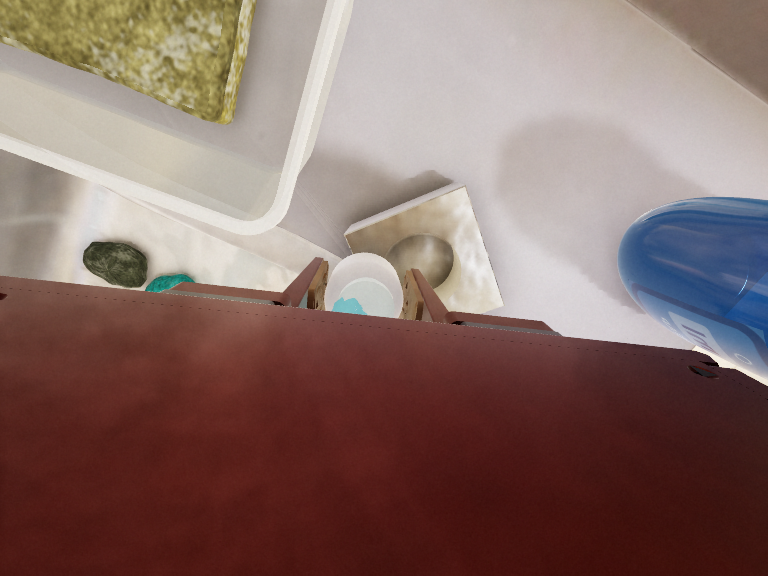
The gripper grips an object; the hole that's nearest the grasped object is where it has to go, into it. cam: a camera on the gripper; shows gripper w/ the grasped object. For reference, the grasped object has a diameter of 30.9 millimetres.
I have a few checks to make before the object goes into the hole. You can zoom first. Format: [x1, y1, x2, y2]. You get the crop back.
[230, 100, 540, 410]
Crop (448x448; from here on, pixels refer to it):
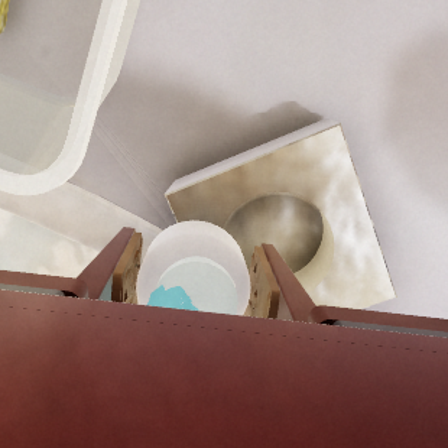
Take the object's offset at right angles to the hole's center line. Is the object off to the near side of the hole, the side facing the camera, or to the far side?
far
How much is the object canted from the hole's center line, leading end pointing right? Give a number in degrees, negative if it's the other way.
-4
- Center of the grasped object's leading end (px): (194, 271)
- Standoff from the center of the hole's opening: 2.9 mm
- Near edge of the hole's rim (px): (280, 191)
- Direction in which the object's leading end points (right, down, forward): [-0.04, -0.24, 0.97]
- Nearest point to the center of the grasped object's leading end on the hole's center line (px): (276, 252)
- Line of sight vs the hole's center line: 17°
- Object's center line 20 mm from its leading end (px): (193, 289)
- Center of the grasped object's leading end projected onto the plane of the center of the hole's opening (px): (195, 268)
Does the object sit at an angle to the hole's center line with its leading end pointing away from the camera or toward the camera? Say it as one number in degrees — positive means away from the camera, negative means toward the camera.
+5
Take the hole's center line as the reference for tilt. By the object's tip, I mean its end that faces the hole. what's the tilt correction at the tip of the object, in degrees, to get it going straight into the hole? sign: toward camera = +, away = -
+5°
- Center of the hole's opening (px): (276, 249)
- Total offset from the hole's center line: 25.6 mm
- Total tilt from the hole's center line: 6°
